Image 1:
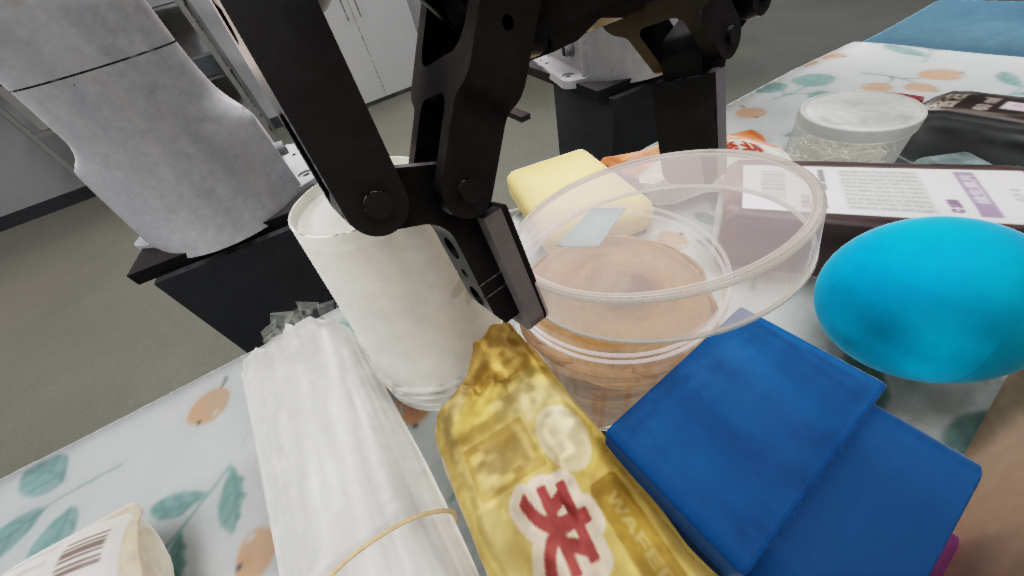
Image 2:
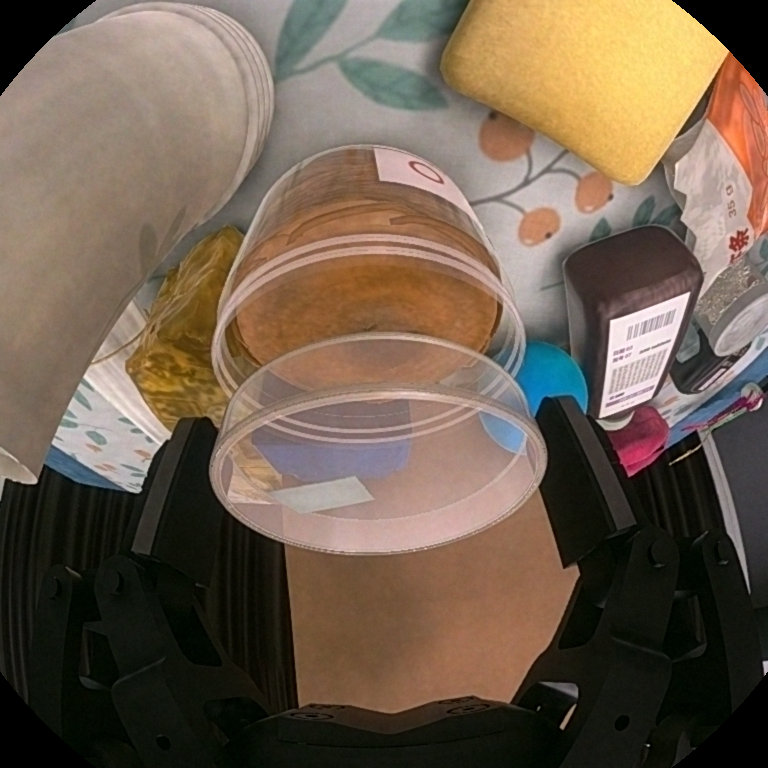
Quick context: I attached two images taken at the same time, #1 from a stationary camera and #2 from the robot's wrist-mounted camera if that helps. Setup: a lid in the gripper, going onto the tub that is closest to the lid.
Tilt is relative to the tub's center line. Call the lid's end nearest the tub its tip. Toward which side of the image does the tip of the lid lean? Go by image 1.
Right
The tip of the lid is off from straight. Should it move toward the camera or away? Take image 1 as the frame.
away
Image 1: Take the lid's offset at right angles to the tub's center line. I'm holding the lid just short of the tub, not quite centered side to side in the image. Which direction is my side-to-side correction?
Leftward.
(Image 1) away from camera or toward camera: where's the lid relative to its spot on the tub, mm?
toward camera, 8.0 mm
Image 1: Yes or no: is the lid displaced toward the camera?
Yes
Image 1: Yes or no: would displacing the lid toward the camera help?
No
